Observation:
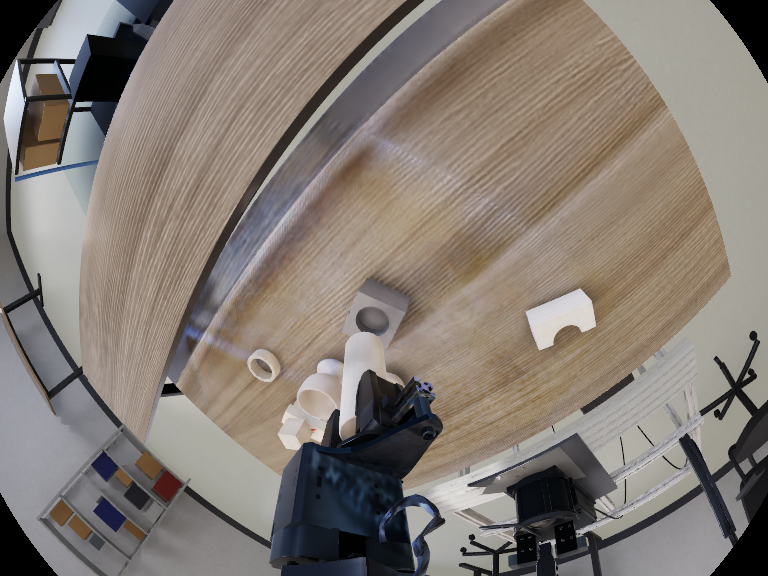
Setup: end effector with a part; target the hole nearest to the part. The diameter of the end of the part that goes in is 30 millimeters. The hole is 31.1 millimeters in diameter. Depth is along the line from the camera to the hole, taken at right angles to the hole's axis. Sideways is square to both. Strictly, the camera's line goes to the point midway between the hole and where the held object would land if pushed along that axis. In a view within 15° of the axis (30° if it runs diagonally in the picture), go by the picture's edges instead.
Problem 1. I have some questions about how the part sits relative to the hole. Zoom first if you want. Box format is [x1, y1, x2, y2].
[320, 300, 420, 400]
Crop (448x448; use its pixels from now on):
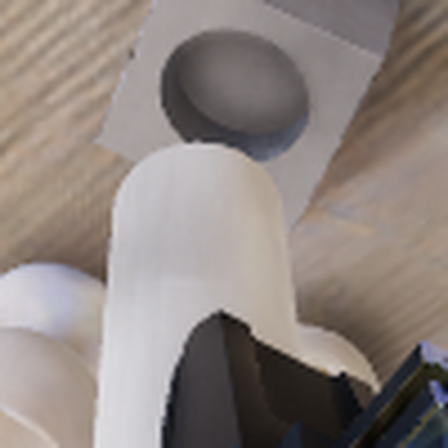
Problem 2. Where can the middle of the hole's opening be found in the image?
x=233, y=98
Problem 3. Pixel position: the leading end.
x=198, y=216
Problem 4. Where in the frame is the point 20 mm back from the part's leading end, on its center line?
x=199, y=278
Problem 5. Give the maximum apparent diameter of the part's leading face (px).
169
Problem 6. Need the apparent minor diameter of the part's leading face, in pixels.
143
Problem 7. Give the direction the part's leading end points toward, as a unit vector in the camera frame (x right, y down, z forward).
[-0.07, -0.33, 0.94]
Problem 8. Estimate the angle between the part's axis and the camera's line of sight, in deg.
31
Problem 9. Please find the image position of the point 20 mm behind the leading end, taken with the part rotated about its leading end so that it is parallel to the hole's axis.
x=168, y=282
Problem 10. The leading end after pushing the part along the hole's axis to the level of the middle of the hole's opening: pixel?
x=245, y=112
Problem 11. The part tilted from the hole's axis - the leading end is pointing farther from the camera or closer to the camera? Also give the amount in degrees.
9° farther
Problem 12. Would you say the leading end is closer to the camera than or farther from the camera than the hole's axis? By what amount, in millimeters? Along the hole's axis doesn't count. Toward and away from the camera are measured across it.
2 mm farther
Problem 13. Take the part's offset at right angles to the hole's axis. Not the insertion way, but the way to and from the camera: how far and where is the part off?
2 mm too far from the camera
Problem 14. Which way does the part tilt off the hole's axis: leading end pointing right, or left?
left
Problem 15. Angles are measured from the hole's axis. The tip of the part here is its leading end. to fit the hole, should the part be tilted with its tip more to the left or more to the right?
right
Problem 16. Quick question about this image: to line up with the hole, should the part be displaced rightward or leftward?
It should be displaced leftward.
